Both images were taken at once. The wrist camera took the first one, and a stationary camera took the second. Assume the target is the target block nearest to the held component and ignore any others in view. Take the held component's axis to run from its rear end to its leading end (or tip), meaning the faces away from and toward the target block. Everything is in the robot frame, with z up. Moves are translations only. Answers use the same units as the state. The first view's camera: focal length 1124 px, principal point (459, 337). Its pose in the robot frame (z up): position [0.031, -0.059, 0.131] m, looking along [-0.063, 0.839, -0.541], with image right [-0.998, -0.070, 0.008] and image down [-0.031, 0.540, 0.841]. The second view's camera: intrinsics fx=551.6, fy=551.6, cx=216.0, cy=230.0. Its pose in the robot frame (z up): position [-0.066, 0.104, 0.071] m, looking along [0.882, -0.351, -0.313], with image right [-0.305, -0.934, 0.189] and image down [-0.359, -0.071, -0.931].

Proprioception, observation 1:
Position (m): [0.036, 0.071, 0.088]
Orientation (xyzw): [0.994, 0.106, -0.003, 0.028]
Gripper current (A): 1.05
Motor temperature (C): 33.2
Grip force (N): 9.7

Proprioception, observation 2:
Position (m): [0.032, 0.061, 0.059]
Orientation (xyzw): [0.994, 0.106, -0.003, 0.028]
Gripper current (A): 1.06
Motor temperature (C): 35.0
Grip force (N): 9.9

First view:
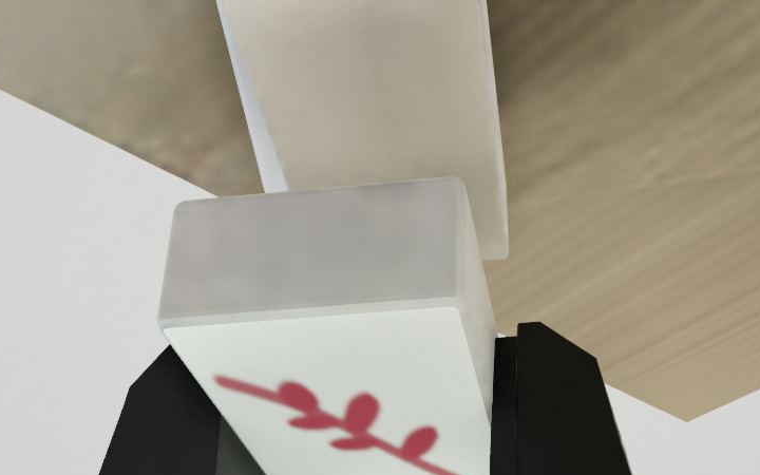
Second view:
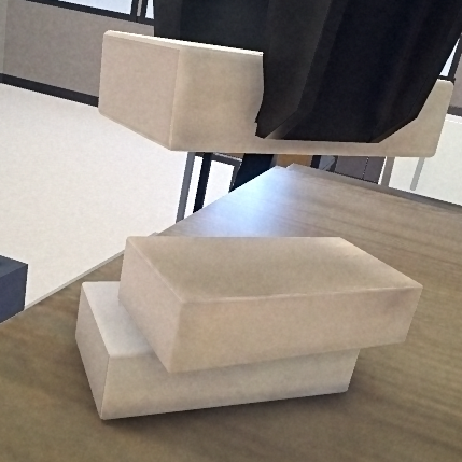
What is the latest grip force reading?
9.9 N
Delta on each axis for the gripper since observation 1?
[-0.004, -0.010, -0.029]
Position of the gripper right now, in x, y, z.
[0.032, 0.061, 0.059]
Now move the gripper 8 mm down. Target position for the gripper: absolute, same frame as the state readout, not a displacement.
[0.032, 0.061, 0.051]
